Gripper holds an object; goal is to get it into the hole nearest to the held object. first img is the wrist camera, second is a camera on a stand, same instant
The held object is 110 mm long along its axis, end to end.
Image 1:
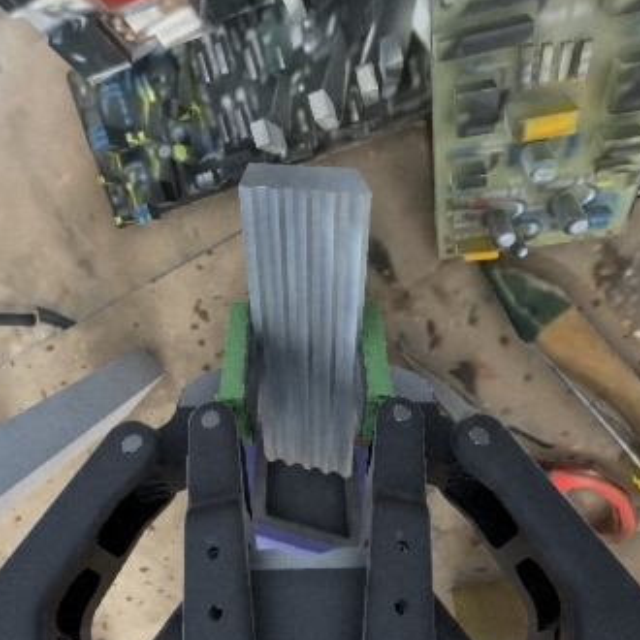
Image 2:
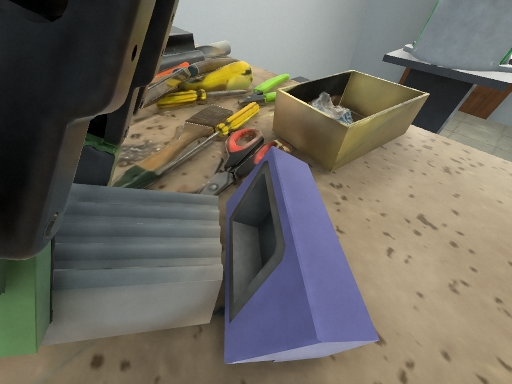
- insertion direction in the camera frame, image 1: [-0.02, 0.71, 0.71]

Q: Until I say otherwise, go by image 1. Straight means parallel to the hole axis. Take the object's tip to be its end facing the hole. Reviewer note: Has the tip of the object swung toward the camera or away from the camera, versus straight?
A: The tip has swung 15° toward the camera.

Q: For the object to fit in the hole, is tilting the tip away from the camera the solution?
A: Yes
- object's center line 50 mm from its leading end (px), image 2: [56, 257]

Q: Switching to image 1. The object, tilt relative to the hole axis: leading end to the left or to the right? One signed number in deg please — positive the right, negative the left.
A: 2

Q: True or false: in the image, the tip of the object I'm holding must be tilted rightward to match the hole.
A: False

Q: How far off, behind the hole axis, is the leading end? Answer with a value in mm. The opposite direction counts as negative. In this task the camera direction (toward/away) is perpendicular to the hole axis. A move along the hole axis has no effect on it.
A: 15.9

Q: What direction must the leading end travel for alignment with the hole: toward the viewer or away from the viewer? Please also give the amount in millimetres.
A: toward, 15.9 mm
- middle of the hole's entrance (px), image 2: [250, 232]
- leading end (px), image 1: [305, 439]
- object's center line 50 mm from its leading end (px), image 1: [303, 345]
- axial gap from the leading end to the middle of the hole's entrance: 8.1 mm
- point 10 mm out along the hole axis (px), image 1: [305, 476]
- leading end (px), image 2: [214, 254]
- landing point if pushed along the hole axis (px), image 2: [231, 258]
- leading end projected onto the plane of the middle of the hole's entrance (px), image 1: [305, 447]
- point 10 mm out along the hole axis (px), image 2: [227, 226]
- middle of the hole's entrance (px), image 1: [305, 485]

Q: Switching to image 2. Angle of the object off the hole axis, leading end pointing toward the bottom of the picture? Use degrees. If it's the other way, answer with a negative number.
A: -12
